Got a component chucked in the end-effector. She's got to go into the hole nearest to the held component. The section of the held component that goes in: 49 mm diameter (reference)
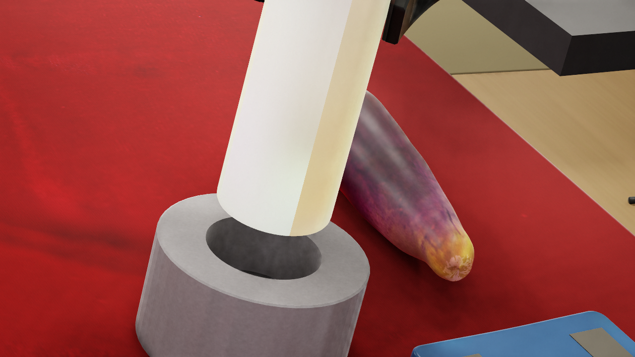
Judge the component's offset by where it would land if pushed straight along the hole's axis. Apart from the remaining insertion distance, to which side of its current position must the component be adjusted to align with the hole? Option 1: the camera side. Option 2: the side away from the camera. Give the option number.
1
